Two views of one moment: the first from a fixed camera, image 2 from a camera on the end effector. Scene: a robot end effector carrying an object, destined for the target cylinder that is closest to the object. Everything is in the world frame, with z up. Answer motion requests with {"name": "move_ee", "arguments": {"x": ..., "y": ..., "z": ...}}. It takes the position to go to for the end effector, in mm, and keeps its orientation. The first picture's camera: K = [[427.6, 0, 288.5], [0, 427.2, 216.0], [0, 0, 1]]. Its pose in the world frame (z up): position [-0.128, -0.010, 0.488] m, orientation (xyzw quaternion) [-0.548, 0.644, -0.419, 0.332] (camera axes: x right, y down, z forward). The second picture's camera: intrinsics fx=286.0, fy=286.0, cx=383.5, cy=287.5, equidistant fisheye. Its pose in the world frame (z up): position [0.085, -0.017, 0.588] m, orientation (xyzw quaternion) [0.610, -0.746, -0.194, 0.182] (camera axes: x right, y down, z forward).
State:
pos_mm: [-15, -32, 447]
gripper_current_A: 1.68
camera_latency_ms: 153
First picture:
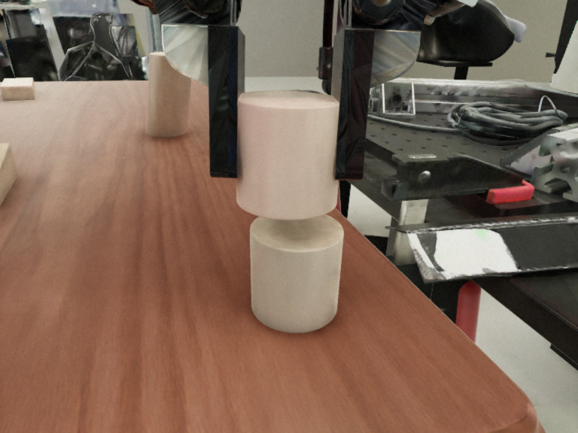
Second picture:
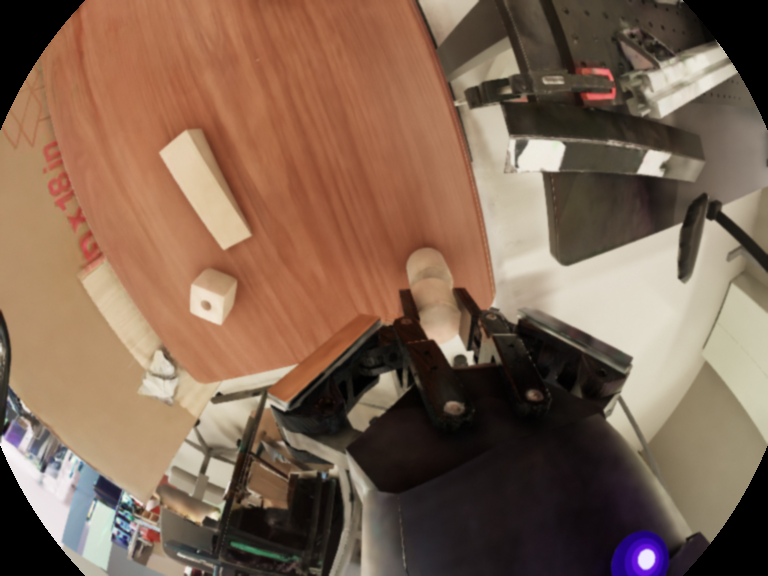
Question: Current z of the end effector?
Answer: 447 mm

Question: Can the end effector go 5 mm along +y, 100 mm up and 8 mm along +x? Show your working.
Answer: Now at [-15, -32, 447]
Move by [8, 5, 100]
x: -15 + 8 = -7
y: -32 + 5 = -27
z: 447 + 100 = 547
=> {"name": "move_ee", "arguments": {"x": -7, "y": -27, "z": 547}}

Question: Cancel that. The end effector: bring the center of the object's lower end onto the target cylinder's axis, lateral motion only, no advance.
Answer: {"name": "move_ee", "arguments": {"x": -13, "y": -36, "z": 447}}
